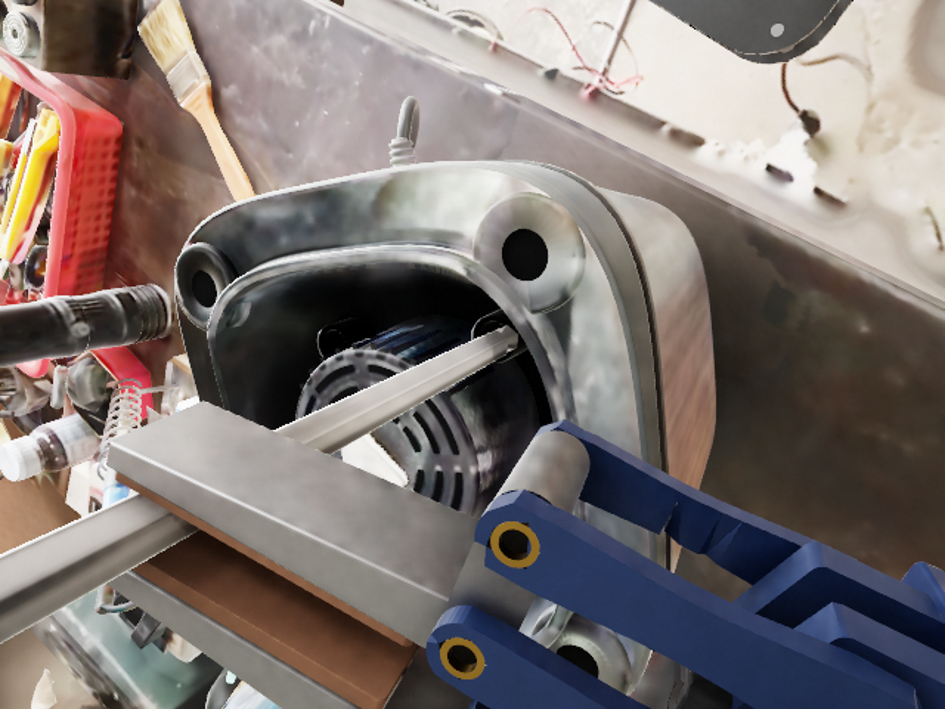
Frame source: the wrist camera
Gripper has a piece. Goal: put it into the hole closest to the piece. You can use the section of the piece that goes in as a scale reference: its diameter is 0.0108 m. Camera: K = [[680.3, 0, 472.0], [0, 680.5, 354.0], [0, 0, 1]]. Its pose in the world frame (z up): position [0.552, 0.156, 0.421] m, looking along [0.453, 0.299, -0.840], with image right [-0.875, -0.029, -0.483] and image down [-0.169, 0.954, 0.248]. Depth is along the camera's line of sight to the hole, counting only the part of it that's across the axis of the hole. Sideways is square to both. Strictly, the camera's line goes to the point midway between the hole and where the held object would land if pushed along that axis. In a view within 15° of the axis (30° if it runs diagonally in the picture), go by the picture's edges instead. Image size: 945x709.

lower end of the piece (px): [509, 337]
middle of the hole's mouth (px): [493, 339]
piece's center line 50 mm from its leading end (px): [458, 363]
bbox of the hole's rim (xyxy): [476, 321, 510, 358]
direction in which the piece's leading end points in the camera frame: [0.38, -0.19, 0.91]
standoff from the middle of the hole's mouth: 1.7 mm
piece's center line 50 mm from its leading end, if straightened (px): [443, 371]
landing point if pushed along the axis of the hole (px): [511, 336]
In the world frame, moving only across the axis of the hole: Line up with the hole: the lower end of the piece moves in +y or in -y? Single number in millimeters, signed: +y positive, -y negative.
+2.7
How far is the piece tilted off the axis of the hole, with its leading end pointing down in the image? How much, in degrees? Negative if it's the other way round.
+0.3
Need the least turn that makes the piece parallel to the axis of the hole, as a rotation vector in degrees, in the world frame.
[-5, 6, 0]
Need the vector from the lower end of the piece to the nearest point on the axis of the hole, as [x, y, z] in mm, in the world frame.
[8.0, 2.7, 0.0]
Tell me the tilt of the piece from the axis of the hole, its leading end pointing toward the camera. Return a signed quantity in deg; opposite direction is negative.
-7.8
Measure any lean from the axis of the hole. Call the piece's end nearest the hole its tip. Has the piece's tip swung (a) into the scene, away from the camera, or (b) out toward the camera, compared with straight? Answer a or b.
a
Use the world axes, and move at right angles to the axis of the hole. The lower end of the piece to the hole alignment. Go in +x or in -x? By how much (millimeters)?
+x, 8.0 mm
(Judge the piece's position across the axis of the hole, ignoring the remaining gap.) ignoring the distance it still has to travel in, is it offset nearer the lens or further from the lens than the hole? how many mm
nearer the lens, 8.1 mm
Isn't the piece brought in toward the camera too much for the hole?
Yes
